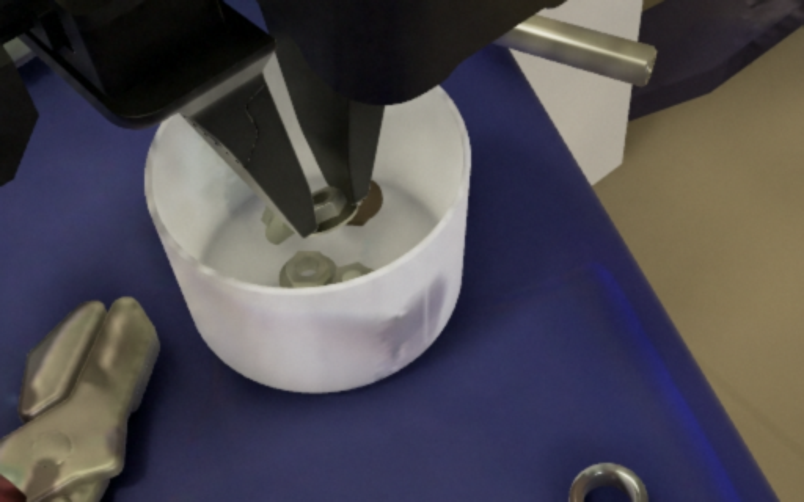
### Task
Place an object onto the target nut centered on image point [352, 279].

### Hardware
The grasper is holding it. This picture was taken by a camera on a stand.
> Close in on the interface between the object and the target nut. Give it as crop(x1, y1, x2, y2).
crop(240, 150, 430, 340)
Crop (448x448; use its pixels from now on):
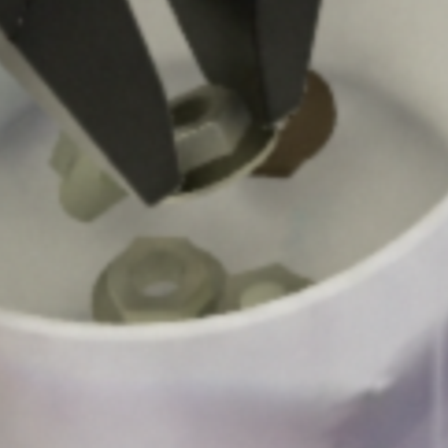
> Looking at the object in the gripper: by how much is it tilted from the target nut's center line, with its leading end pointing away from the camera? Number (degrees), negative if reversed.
-28
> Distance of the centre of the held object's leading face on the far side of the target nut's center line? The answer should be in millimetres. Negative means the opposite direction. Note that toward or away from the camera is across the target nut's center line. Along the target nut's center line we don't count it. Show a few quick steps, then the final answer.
Leading end at (209, 159), target nut at (265, 303)
Gap along the axis ≈ 18.6 mm
Pushed straight on, it lands at (227, 273)
Its miss has a component of 35.0 px farther from the camera
Scale that way ≈ 8.53 px/mm
Offset = 35.0 / 8.53 = 4.1 mm
=> +4.1
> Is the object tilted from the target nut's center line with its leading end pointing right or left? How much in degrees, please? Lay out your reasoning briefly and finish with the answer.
Leading end at (209, 159)
10 mm back along its center line: (166, 69)
If it were straight, that would be at (199, 93)
The difference has a component of 30.4 px left
At about 11.09 px/mm, that's 30.4 / 11.09 = 2.7 mm
Its tail end leans asin(2.7 / 10) = 16° that way, so its leading end points right
=> 16° right
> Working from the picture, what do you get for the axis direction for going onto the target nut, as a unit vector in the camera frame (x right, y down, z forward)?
[0.05, 0.57, 0.82]
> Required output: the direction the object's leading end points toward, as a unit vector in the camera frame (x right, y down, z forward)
[0.37, 0.81, 0.45]
